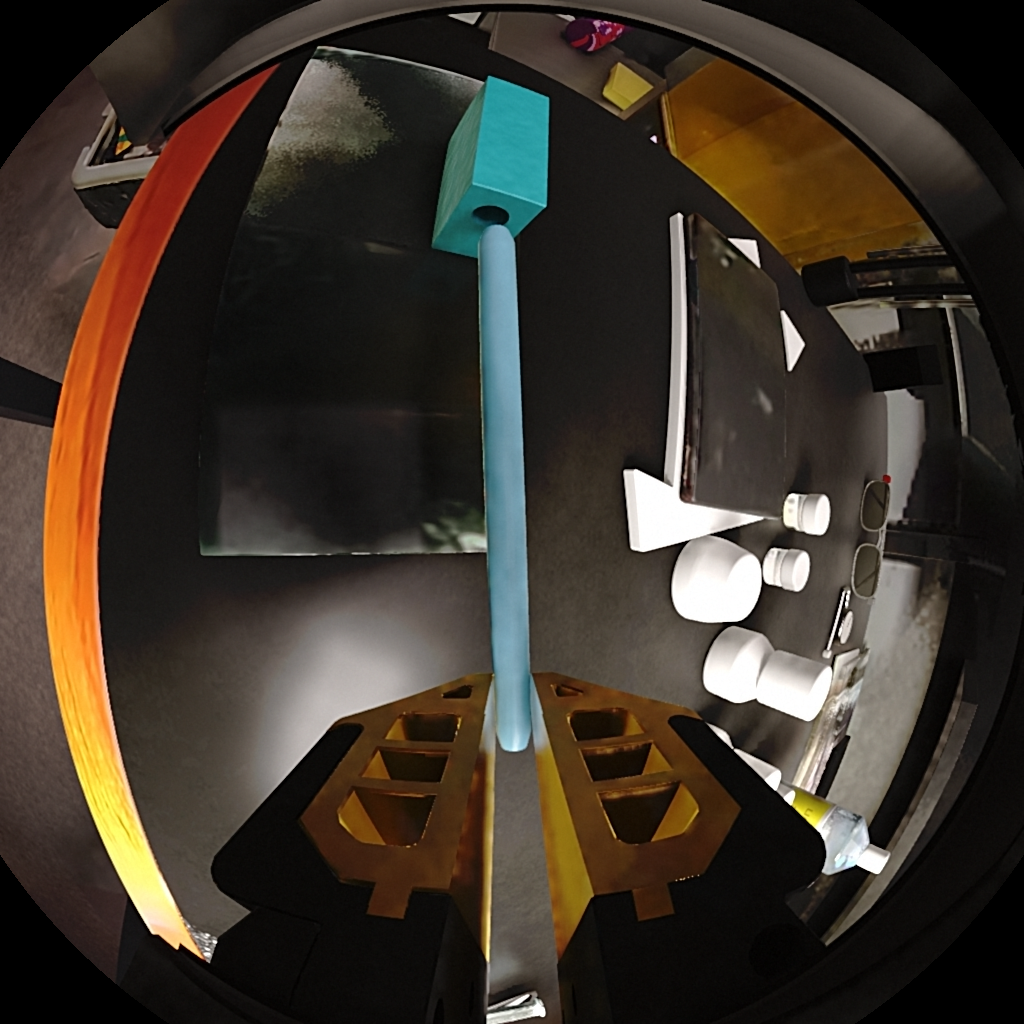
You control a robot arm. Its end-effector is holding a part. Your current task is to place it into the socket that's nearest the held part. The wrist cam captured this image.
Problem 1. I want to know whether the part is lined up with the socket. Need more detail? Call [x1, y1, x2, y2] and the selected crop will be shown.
[370, 90, 620, 340]
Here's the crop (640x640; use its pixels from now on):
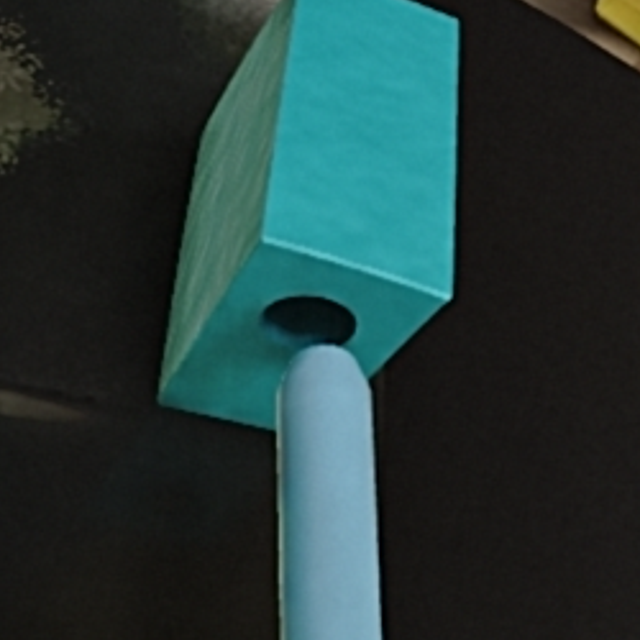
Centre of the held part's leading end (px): (322,366)
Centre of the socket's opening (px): (307,323)
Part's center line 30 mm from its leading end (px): (330,618)
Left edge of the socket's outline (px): (258,321)
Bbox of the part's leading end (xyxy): [283, 342, 361, 389]
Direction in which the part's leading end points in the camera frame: [-0.04, -1.00, 0.05]
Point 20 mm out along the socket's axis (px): (294,474)
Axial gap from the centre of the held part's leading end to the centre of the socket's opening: 9.8 mm
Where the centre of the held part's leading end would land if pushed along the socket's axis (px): (328,294)

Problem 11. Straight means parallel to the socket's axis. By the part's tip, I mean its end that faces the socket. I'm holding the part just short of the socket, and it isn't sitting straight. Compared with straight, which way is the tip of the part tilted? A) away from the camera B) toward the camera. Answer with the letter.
A

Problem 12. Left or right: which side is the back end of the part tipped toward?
Right

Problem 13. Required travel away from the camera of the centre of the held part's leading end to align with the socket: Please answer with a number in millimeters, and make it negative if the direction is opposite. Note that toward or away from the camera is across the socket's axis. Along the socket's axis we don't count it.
5.8
